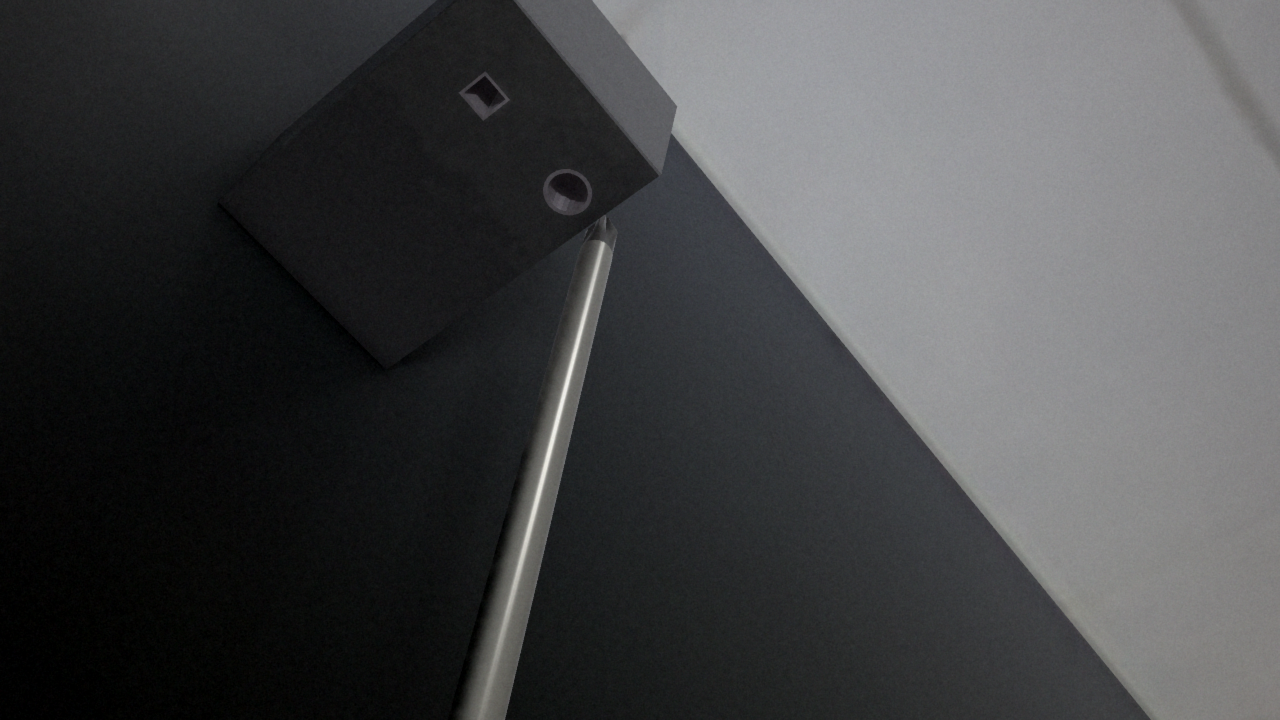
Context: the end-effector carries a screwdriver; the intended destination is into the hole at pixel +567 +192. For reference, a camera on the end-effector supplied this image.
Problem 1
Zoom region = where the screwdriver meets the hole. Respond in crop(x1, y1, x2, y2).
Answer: crop(470, 90, 710, 330)
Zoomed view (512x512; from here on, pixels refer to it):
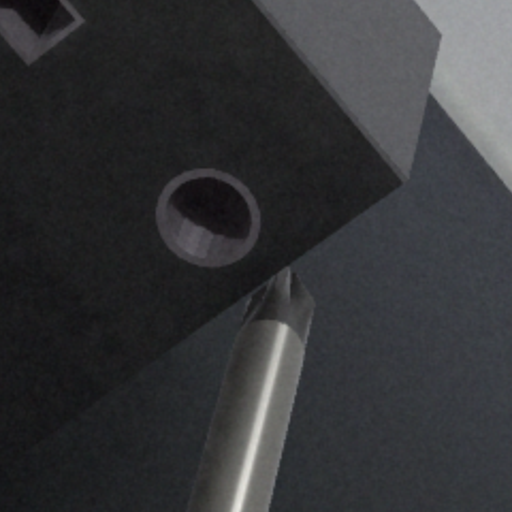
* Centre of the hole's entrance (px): [208, 218]
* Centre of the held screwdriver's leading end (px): [288, 274]
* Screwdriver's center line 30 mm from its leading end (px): [239, 464]
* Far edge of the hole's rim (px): [195, 256]
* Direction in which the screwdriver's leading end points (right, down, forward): [0.09, -0.54, 0.84]
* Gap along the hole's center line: 11 mm
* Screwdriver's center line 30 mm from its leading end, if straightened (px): [233, 455]
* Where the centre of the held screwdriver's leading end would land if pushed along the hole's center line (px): [304, 219]
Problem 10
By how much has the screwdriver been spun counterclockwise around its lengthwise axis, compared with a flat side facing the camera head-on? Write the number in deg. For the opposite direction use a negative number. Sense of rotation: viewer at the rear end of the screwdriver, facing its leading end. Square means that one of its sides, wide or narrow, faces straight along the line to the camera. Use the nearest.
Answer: -28.8
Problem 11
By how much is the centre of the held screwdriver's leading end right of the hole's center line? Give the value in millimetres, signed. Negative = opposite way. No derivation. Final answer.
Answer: +8
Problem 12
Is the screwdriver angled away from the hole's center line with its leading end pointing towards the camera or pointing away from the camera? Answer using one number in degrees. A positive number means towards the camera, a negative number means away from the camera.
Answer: +1.0
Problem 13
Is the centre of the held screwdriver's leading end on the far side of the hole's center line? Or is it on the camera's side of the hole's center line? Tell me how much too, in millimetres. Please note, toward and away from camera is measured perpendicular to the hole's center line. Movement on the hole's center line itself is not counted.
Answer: Camera's side, 3 mm
